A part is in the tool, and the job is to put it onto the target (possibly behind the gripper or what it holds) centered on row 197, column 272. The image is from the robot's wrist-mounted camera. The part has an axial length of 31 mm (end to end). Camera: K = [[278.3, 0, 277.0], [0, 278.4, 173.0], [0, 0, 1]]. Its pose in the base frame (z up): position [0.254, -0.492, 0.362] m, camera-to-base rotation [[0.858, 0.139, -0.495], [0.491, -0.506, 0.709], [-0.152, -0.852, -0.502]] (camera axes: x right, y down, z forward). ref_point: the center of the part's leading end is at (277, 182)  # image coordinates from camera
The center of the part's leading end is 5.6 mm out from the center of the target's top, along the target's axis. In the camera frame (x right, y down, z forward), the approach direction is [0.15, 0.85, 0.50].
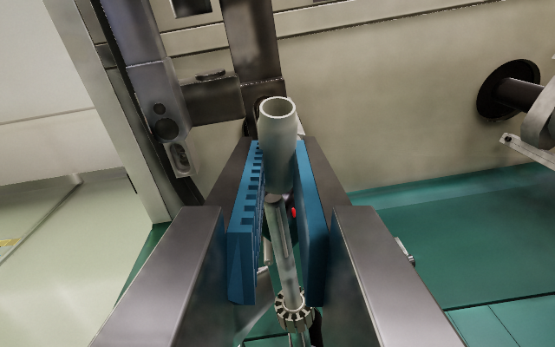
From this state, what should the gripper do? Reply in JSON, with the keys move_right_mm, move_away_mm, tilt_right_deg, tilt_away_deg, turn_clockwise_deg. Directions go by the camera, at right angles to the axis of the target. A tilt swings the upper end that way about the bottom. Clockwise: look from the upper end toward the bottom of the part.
{"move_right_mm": -2.6, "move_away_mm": 0.0, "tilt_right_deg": -6, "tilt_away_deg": 20, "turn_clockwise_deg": 0}

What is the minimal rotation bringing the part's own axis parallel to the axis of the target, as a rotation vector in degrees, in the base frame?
[-12, -16, 0]

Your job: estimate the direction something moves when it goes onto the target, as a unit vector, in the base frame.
[0.00, 0.00, -1.00]
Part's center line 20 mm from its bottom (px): (277, 138)
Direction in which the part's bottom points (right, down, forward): [0.00, 0.65, 0.76]
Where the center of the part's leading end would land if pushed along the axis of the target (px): (280, 195)
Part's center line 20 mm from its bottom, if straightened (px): (267, 127)
